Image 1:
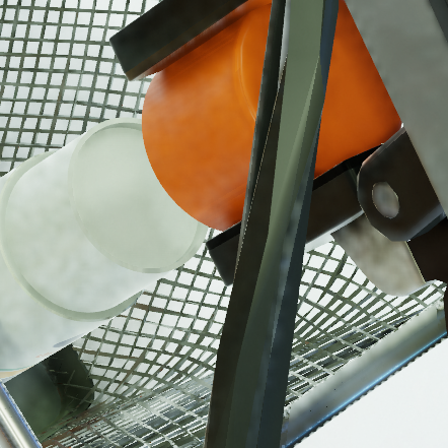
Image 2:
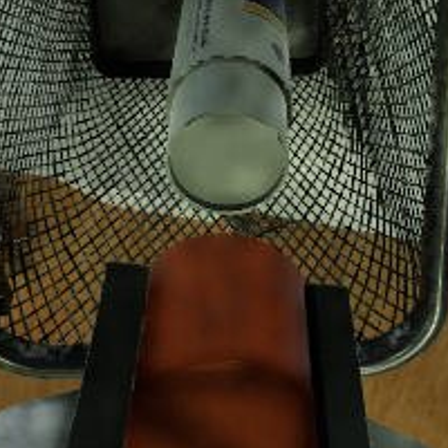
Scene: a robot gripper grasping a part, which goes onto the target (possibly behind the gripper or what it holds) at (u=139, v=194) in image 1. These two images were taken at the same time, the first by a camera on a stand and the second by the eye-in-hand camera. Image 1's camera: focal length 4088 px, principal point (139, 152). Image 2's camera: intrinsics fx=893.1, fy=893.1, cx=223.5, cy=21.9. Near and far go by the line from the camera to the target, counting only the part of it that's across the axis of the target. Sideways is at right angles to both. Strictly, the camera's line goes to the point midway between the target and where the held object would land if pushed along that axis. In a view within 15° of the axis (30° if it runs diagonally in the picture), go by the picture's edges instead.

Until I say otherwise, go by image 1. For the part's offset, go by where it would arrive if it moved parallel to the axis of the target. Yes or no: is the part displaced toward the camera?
Yes
